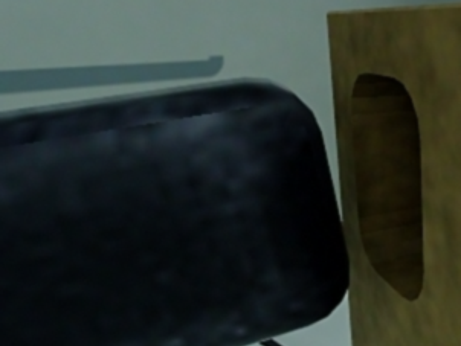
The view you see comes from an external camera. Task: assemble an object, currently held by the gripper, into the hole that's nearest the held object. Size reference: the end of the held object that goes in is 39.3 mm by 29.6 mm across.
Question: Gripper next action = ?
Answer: Swing the object's tail end 4° up in the image and 10° closer to the camera, pivoting on its leading end. Move the object 1.0 mm down in the image and 2.2 mm farther from the camera. Then push it straight in.
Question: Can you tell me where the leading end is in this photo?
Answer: (330, 188)
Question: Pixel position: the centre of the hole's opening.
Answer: (384, 186)
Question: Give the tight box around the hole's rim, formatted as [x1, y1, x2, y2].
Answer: [351, 73, 423, 301]
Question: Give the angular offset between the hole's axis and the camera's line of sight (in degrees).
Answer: 68°
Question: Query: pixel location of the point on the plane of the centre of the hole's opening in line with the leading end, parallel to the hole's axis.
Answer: (387, 179)
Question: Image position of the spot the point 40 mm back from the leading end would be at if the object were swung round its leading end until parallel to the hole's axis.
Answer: (24, 234)
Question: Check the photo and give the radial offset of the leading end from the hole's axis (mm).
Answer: 2.4 mm
